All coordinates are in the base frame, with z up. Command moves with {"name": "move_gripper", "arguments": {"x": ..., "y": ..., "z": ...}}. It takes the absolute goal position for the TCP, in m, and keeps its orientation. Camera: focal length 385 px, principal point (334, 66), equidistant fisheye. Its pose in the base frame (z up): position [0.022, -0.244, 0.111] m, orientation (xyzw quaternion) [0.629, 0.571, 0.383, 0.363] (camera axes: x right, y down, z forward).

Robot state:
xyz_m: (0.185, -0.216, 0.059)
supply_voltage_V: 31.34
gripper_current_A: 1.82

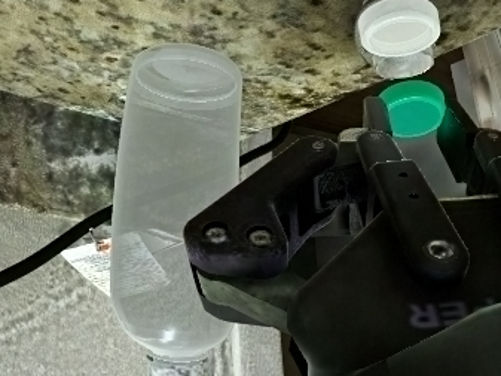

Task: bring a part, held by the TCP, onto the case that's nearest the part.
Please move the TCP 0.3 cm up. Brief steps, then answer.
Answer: Now at (0.185, -0.216, 0.059)
Move by (0.000, 0.000, 0.003)
x: 0.185 + 0.000 = 0.185
y: -0.216 + 0.000 = -0.216
z: 0.059 + 0.003 = 0.062
Answer: {"name": "move_gripper", "arguments": {"x": 0.185, "y": -0.216, "z": 0.062}}

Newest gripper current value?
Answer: 1.82 A
